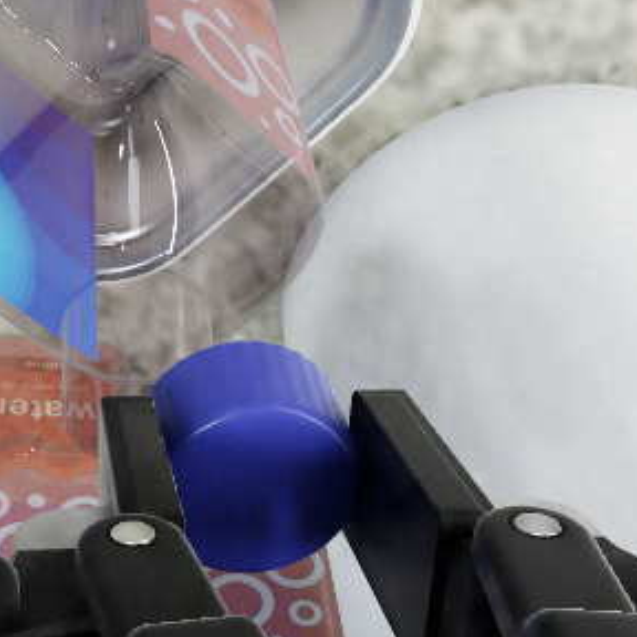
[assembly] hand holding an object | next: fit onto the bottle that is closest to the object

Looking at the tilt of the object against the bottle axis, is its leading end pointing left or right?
left
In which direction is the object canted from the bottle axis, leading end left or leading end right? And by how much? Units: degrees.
left, 4°
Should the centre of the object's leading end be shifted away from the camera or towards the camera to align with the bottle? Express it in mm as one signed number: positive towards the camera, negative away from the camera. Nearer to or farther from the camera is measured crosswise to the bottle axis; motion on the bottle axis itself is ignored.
-4.2
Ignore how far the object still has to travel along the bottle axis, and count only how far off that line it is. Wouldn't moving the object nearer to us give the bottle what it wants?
No
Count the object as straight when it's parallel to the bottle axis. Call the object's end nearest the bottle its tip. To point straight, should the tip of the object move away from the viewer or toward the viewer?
toward
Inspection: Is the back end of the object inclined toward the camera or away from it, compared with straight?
The back end is inclined 10° toward the camera.
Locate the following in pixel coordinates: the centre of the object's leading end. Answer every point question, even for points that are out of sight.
[237, 429]
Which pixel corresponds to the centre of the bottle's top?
[140, 411]
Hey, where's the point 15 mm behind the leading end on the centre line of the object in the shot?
[254, 489]
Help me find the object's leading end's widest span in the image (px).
207 px
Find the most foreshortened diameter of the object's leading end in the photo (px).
167 px
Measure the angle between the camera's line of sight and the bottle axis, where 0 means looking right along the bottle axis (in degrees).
44°
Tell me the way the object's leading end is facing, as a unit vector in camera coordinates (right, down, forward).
[-0.01, -0.54, 0.84]
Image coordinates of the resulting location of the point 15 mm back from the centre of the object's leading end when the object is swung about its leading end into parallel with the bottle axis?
[247, 503]
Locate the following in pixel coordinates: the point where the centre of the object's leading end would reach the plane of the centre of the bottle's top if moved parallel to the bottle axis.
[230, 384]
